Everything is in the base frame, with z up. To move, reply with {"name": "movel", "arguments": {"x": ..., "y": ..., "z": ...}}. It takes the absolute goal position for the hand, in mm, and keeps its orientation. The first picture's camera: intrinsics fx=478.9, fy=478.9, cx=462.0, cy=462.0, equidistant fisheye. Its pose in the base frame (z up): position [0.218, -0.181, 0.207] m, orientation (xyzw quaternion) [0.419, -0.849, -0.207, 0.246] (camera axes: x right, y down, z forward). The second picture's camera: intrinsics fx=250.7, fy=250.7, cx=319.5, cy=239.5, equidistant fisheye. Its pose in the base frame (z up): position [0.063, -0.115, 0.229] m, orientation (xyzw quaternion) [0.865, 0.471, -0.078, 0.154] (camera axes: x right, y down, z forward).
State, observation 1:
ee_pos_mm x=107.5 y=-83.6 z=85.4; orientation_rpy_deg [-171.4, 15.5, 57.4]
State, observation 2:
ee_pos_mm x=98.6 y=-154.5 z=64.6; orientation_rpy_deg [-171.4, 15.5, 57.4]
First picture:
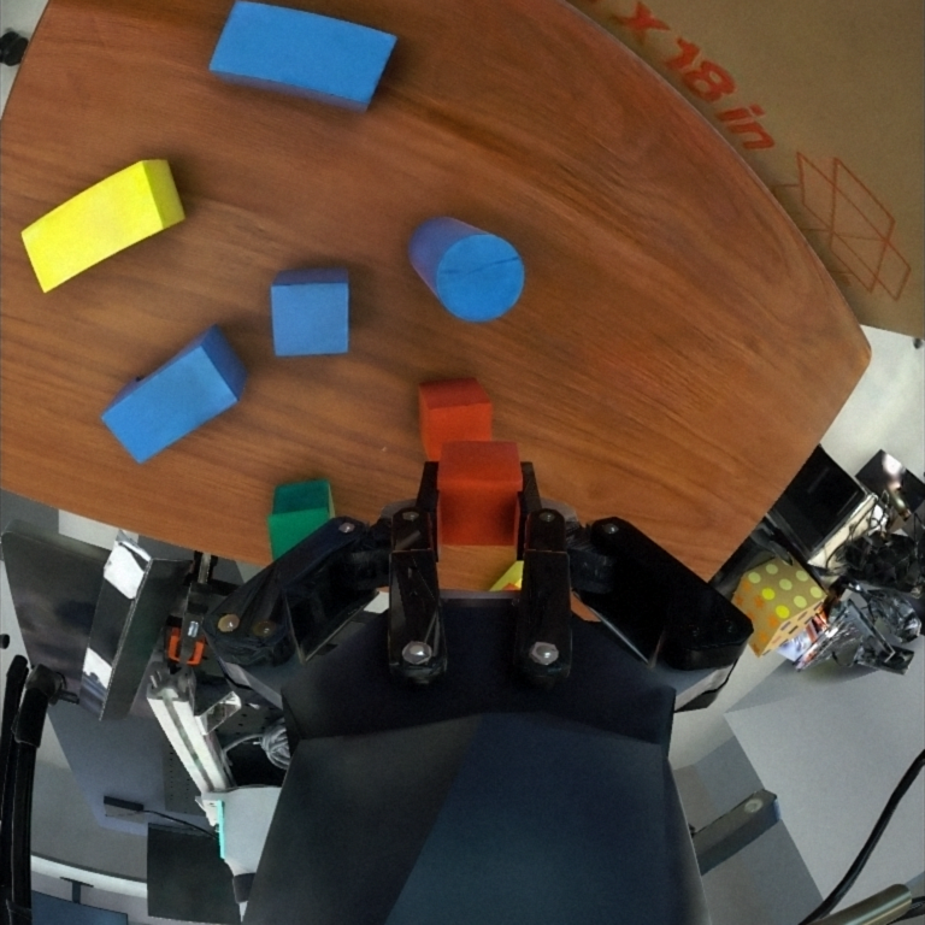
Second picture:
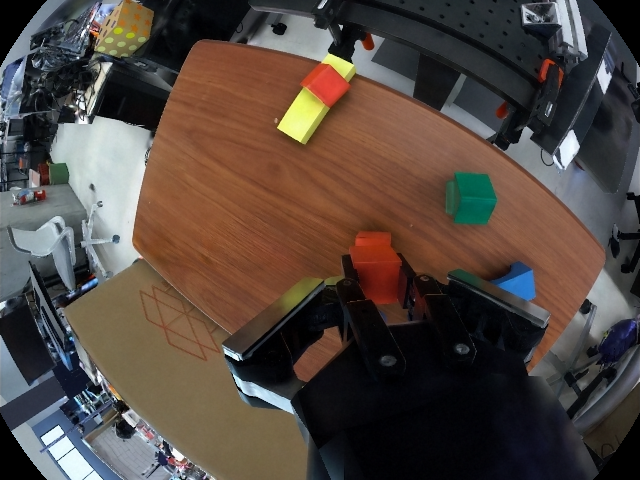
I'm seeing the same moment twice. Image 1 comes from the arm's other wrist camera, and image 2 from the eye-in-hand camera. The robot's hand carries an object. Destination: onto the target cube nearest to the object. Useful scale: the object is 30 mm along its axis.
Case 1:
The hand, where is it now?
x=98.6 y=-154.5 z=64.6

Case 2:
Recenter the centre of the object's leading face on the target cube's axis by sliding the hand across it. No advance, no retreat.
{"name": "movel", "arguments": {"x": 99.3, "y": -154.7, "z": 64.6}}
